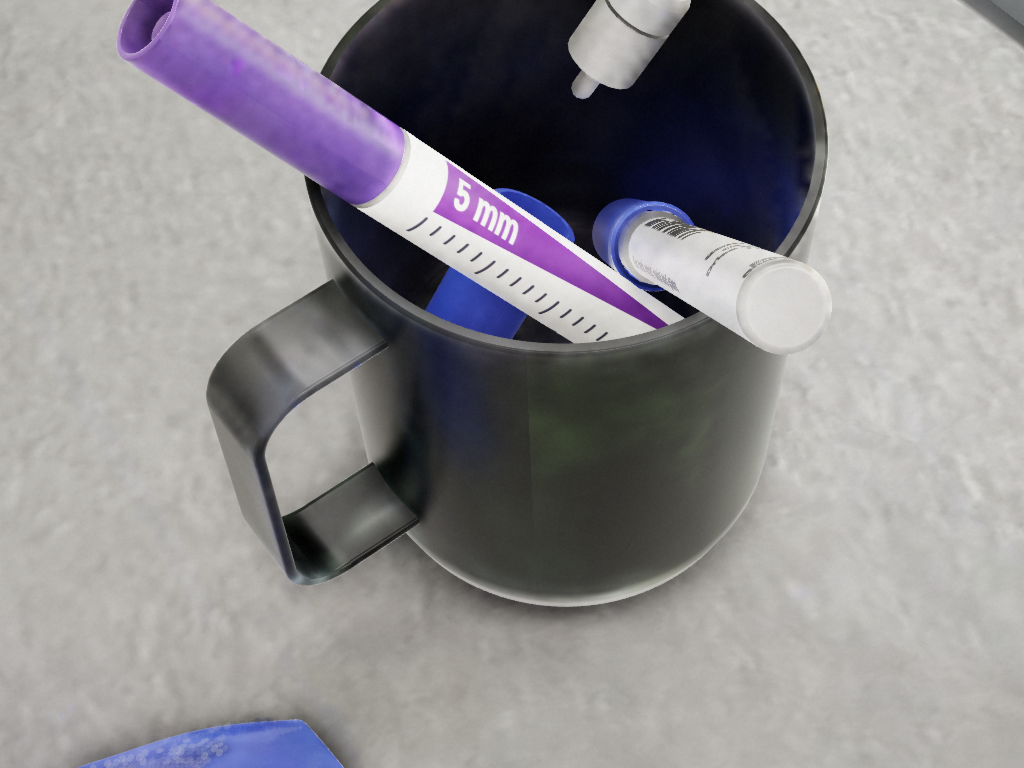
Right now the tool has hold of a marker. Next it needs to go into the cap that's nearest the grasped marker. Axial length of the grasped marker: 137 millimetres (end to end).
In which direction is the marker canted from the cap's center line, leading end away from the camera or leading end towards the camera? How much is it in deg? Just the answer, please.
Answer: Away, 12°
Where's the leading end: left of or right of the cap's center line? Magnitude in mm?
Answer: Left, 4.0 mm
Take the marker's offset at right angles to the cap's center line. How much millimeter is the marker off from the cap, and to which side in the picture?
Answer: 4.0 mm to the left
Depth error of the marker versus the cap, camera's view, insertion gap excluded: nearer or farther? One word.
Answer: nearer
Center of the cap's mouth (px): (532, 215)
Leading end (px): (576, 95)
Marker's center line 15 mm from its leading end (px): (624, 29)
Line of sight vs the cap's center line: 69°
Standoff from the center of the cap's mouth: 23.4 mm
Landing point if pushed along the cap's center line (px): (510, 208)
